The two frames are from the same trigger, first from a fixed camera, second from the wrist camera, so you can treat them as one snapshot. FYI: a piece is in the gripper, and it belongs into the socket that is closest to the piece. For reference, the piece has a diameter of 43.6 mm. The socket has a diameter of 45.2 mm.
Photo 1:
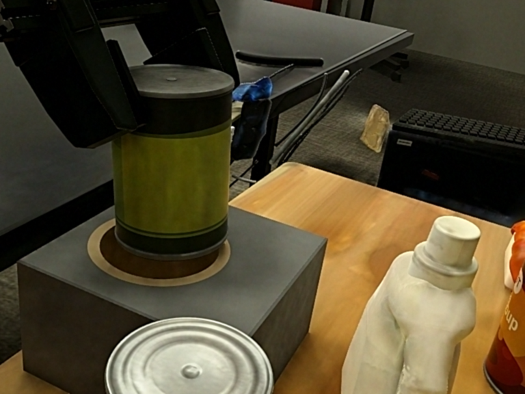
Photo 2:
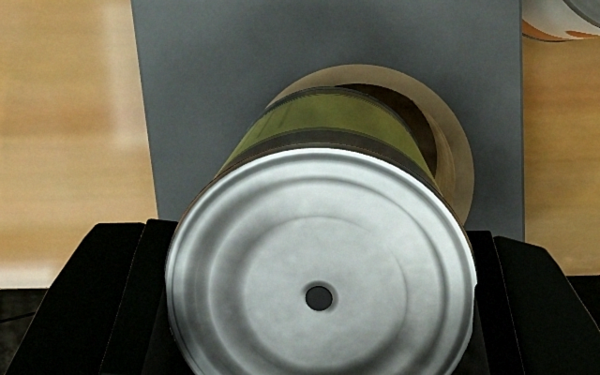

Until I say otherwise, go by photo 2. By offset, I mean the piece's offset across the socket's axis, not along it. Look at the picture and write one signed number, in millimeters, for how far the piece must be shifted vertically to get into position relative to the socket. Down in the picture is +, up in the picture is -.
+1 mm
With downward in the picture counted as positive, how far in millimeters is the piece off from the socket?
-1 mm
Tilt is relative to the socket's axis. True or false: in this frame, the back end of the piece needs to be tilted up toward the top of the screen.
True
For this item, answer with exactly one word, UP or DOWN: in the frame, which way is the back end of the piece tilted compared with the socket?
DOWN
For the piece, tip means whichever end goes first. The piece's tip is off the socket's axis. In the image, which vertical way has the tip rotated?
Up
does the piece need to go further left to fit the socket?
no
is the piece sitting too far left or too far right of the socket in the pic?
too far left
